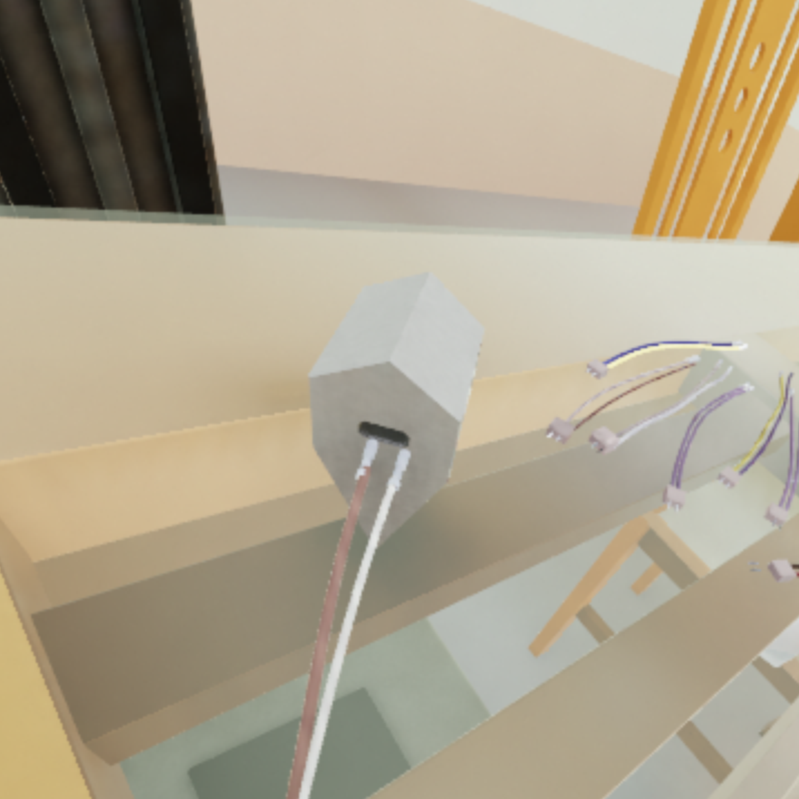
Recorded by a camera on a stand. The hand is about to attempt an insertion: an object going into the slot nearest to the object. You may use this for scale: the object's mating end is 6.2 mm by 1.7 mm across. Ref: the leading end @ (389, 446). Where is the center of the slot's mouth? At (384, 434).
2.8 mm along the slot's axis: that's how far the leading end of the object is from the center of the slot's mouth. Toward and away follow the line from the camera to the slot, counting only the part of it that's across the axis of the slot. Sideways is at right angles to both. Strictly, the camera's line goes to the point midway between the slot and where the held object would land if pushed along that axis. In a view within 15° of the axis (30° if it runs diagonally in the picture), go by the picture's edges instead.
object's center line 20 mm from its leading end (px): (358, 556)
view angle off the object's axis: 46 deg
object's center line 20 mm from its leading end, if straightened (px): (352, 545)
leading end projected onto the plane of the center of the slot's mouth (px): (394, 434)
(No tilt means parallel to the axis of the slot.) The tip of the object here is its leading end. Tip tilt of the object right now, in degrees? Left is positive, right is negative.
+3°
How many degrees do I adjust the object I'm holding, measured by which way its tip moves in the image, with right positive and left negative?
3°
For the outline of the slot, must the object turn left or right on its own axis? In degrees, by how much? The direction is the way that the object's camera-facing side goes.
left, 1 deg
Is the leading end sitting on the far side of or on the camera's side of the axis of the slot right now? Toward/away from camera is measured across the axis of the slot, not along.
camera's side
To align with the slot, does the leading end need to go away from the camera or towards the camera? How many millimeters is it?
away, 0.9 mm
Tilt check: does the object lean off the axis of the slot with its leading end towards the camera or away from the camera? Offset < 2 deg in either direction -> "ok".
towards
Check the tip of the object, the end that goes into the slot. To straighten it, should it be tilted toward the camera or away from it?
Away from it
